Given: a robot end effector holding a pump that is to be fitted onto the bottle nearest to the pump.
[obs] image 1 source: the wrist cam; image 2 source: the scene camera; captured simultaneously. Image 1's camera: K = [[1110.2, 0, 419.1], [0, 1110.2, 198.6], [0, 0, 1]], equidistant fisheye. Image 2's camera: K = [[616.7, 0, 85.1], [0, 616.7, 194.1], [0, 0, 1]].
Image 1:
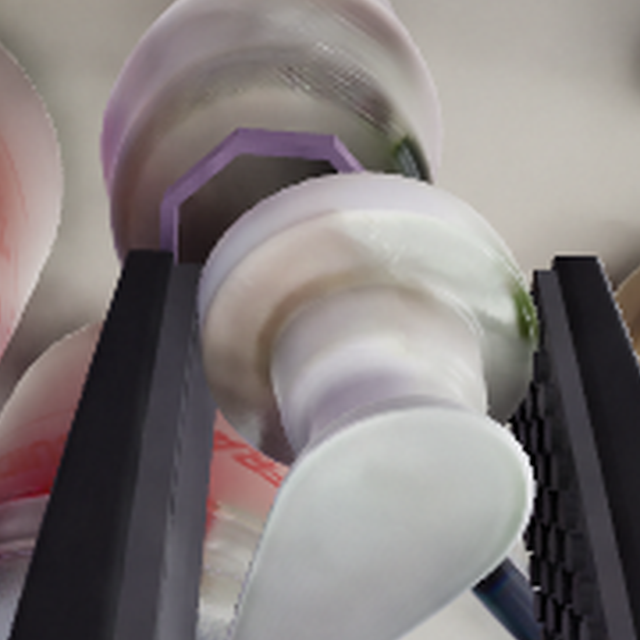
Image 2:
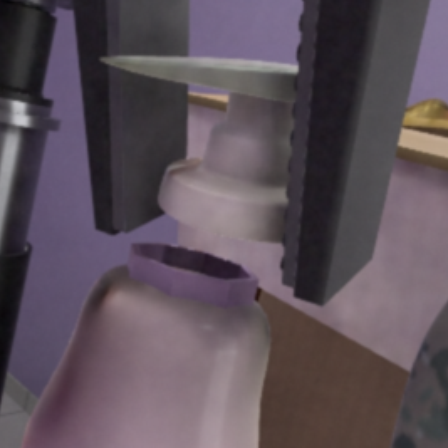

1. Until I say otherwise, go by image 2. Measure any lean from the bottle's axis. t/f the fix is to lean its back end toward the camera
false
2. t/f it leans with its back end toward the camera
true
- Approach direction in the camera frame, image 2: [-0.21, 0.97, 0.14]
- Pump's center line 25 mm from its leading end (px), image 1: (381, 496)
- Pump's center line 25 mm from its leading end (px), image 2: (261, 81)
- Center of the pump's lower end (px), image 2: (239, 215)
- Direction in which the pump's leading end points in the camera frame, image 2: [-0.09, 0.95, 0.29]
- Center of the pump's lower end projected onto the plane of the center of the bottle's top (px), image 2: (224, 273)
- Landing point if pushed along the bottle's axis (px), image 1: (352, 269)
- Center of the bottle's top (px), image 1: (276, 256)
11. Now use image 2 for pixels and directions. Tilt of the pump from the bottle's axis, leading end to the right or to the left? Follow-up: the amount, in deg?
Right, 5°
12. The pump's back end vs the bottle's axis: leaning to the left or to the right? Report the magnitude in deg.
Left, 5°
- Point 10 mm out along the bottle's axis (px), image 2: (205, 211)
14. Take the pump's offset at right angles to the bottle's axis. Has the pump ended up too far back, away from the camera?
No
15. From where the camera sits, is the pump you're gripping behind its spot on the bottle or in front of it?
In front
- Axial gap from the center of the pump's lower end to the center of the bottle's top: 12 mm
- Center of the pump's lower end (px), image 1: (359, 313)
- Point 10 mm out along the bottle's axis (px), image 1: (275, 293)
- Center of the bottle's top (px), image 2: (193, 259)
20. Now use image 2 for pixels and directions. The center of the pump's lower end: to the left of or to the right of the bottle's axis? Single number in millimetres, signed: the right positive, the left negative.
6
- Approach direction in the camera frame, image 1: [-0.11, -0.31, 0.95]
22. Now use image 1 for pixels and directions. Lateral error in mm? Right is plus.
8 mm
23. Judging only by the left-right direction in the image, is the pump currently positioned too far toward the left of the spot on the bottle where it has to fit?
No
